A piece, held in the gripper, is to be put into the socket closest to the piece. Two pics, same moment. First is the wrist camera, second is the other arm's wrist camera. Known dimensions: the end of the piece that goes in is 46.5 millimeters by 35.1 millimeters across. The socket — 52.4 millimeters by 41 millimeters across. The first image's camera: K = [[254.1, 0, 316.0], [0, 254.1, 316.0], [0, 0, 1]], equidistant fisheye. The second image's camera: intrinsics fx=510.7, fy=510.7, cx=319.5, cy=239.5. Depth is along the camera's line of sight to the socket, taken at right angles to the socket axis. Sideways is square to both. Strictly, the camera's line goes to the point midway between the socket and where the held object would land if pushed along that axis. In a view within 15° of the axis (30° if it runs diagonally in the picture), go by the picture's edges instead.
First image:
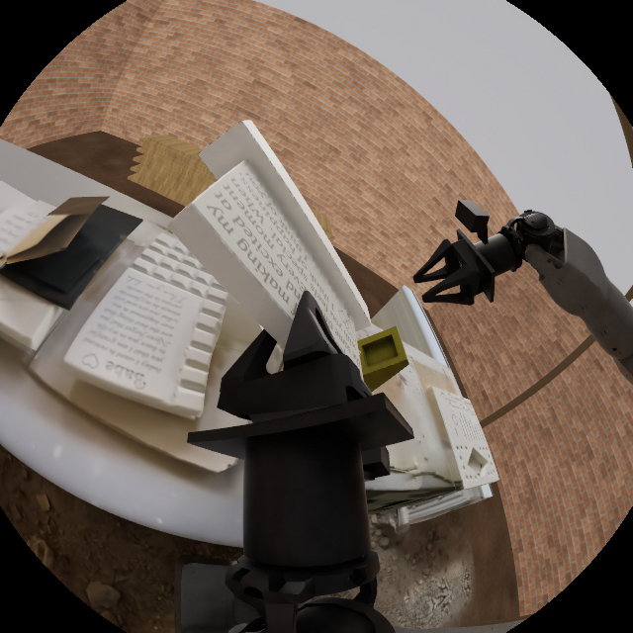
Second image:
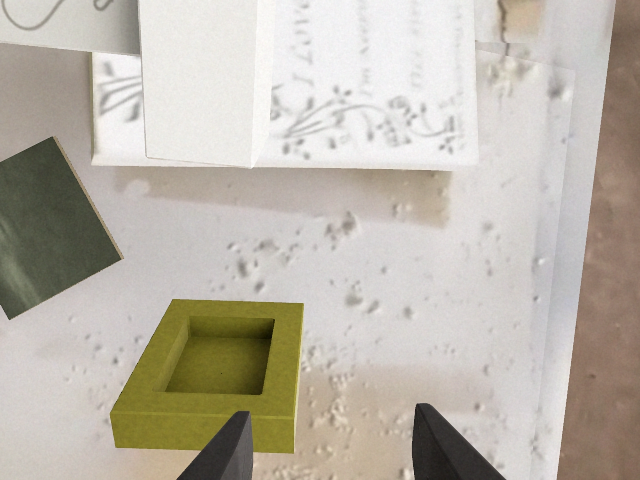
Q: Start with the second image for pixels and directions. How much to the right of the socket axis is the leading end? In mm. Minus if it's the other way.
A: 2

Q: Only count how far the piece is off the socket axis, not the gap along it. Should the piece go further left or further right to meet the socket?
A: left

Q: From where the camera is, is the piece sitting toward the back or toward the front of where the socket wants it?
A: back

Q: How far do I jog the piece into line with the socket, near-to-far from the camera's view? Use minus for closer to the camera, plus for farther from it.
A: -8 mm

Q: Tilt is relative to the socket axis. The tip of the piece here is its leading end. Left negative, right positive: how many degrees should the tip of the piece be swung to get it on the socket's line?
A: 4°

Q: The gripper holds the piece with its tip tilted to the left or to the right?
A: The tip is tilted to the left.

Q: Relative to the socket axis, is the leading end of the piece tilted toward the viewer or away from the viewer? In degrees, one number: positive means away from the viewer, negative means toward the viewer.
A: 2
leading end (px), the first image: (353, 322)
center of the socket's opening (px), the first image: (379, 350)
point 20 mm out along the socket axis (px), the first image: (374, 344)
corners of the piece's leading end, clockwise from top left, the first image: (336, 319), (367, 306), (372, 326), (338, 338)
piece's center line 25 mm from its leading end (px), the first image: (345, 310)
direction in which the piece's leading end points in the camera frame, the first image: [0.48, 0.62, 0.62]
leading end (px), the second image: (214, 146)
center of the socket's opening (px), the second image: (220, 350)
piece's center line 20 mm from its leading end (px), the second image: (214, 89)
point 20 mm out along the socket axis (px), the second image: (217, 309)
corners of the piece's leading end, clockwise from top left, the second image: (144, 159), (182, 127), (269, 136), (253, 169)
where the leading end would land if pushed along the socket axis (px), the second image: (224, 340)
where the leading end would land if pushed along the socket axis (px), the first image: (374, 352)
